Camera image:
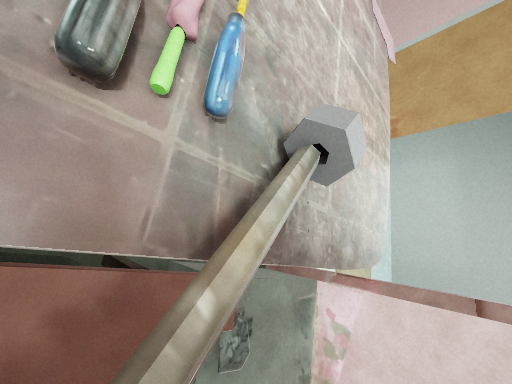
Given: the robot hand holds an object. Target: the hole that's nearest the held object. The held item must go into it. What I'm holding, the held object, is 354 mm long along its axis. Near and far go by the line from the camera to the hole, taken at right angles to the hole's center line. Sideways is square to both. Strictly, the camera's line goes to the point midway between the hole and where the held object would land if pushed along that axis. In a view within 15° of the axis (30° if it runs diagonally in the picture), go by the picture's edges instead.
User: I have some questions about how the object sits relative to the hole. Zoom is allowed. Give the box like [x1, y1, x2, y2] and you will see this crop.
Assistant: [260, 110, 360, 210]
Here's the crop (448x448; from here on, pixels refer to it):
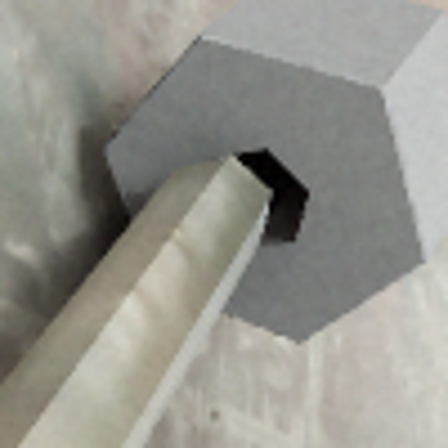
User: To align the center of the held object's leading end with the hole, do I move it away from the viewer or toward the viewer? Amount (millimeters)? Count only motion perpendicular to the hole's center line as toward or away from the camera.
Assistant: 2 mm toward
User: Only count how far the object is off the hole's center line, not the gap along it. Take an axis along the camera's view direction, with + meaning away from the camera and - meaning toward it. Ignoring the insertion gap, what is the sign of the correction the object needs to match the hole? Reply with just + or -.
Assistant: -
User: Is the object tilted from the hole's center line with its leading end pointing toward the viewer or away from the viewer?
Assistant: Away
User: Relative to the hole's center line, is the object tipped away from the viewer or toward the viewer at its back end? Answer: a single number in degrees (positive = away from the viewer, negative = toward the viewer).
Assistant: -7
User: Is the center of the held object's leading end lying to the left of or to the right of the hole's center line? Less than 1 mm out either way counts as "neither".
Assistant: Left
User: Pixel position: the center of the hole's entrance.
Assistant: (253, 200)
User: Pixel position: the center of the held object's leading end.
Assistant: (221, 200)
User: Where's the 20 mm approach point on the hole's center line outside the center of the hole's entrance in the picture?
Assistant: (211, 250)
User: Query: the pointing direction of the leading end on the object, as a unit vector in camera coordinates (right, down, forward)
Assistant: [0.46, -0.54, 0.71]
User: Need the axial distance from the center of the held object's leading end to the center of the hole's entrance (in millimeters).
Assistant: 3
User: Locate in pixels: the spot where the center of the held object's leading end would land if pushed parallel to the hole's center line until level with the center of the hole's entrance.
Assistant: (227, 193)
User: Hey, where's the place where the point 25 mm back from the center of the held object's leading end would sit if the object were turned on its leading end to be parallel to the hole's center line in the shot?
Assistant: (165, 263)
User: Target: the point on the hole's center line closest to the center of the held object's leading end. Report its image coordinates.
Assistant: (246, 208)
